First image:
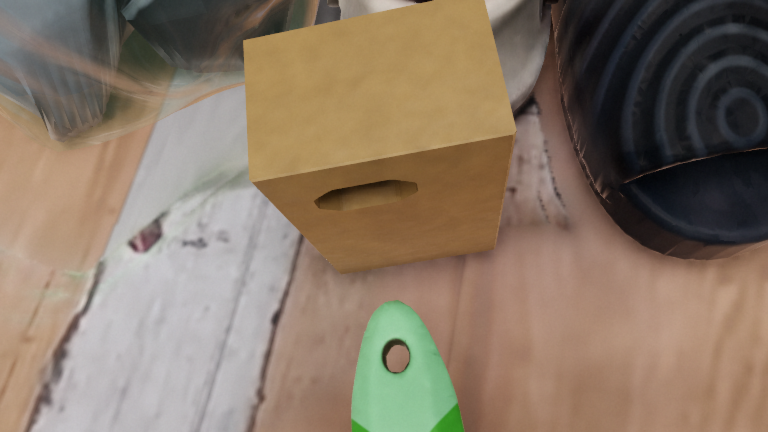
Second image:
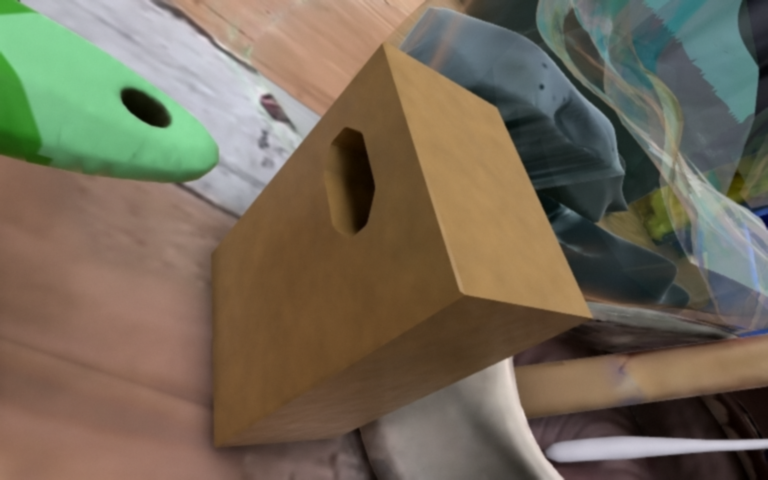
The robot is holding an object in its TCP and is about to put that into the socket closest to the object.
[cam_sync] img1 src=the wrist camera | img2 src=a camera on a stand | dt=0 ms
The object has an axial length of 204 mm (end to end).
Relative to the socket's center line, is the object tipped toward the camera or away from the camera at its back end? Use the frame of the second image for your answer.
toward
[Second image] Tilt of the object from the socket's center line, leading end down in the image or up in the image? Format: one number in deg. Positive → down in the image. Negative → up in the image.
6
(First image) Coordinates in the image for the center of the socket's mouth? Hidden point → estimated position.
(366, 196)
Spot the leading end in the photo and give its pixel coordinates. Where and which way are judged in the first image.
(391, 302)
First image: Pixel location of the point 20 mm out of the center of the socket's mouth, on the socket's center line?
(374, 263)
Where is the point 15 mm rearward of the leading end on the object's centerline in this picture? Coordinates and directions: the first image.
(398, 357)
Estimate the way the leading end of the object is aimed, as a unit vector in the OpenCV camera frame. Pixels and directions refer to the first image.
[-0.11, -0.87, 0.49]
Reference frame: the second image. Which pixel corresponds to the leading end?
(214, 159)
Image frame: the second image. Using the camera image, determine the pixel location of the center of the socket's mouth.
(347, 180)
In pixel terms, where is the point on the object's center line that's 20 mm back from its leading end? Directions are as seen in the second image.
(106, 115)
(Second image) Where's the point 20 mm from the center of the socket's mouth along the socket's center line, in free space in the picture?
(270, 154)
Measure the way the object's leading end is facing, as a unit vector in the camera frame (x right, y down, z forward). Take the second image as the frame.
[0.66, 0.26, 0.71]
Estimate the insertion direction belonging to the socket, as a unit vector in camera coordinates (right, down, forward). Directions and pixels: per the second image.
[0.76, 0.19, 0.62]
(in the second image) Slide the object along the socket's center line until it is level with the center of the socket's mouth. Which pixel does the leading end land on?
(340, 197)
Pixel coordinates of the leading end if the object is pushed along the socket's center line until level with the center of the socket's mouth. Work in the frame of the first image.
(377, 199)
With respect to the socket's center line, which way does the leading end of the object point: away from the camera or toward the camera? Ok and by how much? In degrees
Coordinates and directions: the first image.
away, 9°
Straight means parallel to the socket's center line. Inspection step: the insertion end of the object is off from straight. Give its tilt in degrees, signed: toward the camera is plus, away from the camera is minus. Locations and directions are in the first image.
-9°
